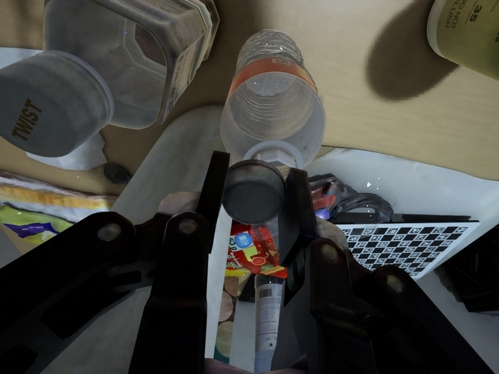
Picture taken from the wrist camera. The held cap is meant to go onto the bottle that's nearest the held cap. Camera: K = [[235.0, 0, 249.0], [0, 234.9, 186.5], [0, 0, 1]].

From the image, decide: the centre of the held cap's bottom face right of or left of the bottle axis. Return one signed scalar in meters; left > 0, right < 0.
0.0094

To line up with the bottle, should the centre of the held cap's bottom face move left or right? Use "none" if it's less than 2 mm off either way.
Right

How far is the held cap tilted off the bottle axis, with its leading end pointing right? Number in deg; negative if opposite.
-1

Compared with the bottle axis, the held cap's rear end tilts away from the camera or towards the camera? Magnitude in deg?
Towards, 5 deg

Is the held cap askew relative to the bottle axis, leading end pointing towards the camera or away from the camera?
Away

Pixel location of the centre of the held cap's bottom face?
(252, 187)

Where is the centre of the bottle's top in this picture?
(272, 179)

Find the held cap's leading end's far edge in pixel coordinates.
(253, 211)

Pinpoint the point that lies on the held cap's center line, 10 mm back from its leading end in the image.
(252, 201)

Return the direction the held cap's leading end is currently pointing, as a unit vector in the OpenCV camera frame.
[0.03, -0.60, 0.80]

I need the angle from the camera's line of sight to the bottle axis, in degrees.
40 deg

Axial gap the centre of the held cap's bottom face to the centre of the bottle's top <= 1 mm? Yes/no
No

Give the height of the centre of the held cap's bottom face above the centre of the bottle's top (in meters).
0.0065 m

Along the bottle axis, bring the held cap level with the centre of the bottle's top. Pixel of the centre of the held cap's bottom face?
(253, 178)
